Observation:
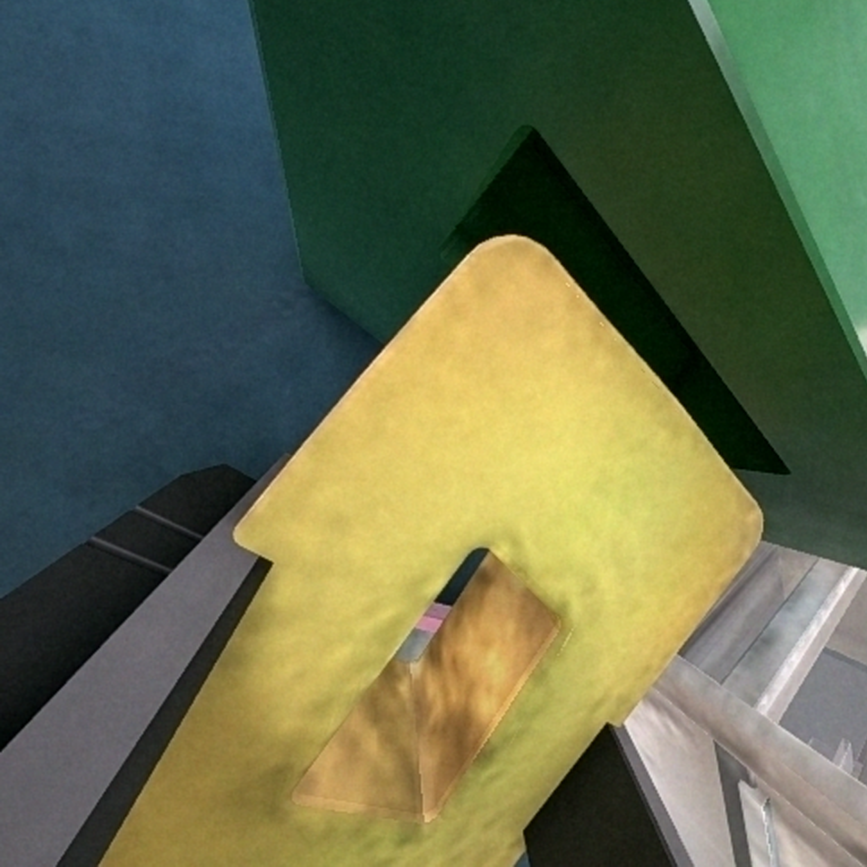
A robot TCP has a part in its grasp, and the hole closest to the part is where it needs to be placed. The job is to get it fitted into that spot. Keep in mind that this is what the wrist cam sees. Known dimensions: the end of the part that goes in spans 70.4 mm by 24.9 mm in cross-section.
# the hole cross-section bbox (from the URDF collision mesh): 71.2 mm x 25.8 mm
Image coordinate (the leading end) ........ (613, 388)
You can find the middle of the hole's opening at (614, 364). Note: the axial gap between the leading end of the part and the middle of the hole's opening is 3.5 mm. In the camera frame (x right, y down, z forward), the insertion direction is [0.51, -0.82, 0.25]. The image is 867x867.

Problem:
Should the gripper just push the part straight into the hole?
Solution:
Not yet. Swing the part's back end 11° right and 10° to the near side, pivoting on its leading end. Shift the part 1.4 mm left and 1.8 mm to the near side. Then slide it straight in.
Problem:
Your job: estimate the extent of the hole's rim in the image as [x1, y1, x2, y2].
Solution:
[435, 114, 794, 476]
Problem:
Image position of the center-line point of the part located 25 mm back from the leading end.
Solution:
(527, 498)
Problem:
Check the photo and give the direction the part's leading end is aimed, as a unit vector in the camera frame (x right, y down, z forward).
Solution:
[0.62, -0.79, 0.02]
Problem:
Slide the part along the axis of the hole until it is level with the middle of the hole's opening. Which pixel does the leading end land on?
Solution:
(620, 372)
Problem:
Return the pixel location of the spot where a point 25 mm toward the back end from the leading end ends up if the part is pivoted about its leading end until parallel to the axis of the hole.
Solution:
(553, 515)
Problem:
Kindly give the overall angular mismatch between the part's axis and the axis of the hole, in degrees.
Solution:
15
